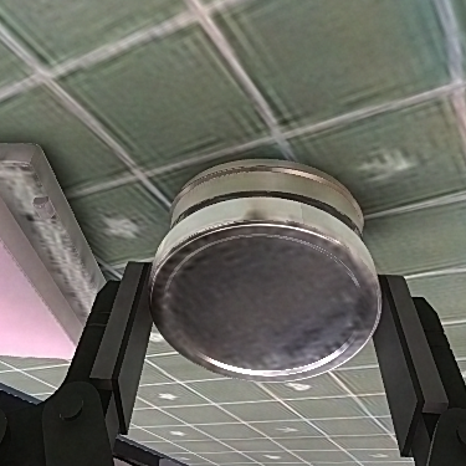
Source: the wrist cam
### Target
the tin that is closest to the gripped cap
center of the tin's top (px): x=264, y=248
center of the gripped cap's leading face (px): x=261, y=285
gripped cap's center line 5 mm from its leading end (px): x=262, y=299
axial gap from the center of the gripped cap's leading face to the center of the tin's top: 1.53 cm
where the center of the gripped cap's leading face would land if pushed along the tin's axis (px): x=262, y=239
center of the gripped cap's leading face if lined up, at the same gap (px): x=264, y=293

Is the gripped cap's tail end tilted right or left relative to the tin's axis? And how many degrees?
right, 1 degree

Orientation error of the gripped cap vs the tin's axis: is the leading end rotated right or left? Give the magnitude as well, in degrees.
left, 1 degree

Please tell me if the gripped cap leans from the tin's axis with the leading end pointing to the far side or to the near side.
far side

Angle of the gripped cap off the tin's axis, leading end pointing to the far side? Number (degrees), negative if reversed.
+16

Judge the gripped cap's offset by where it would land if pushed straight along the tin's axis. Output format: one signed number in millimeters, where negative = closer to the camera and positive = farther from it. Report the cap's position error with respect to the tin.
-5.4

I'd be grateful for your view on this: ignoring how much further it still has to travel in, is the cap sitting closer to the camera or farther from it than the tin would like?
closer
